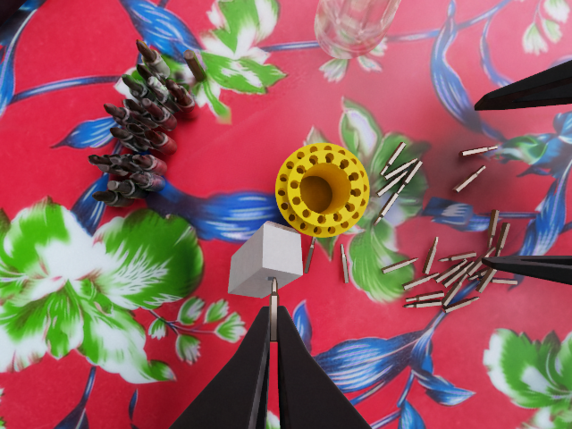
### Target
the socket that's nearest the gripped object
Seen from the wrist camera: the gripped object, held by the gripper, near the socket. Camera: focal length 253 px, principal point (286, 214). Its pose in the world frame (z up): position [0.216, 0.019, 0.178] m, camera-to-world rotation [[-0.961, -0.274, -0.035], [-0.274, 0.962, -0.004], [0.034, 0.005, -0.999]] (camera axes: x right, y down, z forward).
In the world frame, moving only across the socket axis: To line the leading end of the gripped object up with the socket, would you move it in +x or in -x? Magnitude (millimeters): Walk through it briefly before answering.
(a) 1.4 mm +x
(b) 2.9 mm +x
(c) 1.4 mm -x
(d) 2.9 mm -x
Move right ≈ -2.0 mm, along [-0.96, -0.27, -0.02]
Move away from the camera ≈ 4.0 mm, along [-0.14, 0.55, -0.82]
x: -2.0 × -0.96 + 4.0 × -0.14 = 1.4 mm
Answer: a

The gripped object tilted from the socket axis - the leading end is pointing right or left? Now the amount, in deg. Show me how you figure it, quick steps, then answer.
Leading end at (274, 277)
20 mm back along its center line: (274, 323)
If it were straight, that would be at (274, 323)
The difference has a component of 0.7 px left
At about 2.39 px/mm, that's 0.7 / 2.39 = 0.3 mm
Its tail end leans asin(0.3 / 20) = 1° that way, so its leading end points right
Answer: 1 degree right

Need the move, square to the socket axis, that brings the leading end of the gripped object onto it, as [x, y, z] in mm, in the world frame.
[1.3, 2.7, -3.2]

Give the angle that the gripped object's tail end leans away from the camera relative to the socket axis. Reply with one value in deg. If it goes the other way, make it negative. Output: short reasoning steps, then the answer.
Leading end at (274, 277)
20 mm back along its center line: (274, 323)
If it were straight, that would be at (274, 323)
The difference has a component of 0.2 px away from the camera
At about 0.5 px/mm, that's 0.2 / 0.5 = 0.4 mm
Its tail end leans asin(0.4 / 20) = 1° that way, so its leading end points towards the camera
Answer: +1

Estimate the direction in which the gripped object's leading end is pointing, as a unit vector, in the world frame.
[0.22, -0.80, -0.55]

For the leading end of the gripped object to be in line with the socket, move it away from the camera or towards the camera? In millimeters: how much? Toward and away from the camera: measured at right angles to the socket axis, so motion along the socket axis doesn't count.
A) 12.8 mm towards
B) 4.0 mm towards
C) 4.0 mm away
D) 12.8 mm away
C
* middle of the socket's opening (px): (270, 278)
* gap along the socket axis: 0.9 mm
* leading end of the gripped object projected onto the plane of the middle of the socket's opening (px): (274, 275)
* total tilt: 1 degree
